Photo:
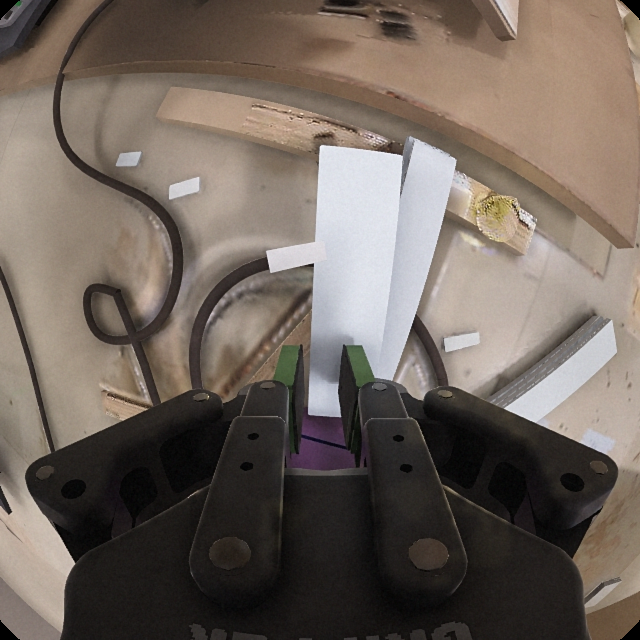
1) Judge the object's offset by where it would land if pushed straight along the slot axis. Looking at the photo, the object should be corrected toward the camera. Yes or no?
Yes
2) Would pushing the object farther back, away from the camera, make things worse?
Yes
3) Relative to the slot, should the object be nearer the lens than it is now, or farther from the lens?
Nearer
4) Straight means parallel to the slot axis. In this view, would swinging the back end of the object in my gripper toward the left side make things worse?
Yes
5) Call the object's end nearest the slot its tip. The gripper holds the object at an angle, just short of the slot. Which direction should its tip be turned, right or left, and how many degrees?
Left, 12.8 degrees
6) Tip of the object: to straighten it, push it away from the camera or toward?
Toward
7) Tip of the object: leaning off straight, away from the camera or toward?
Away
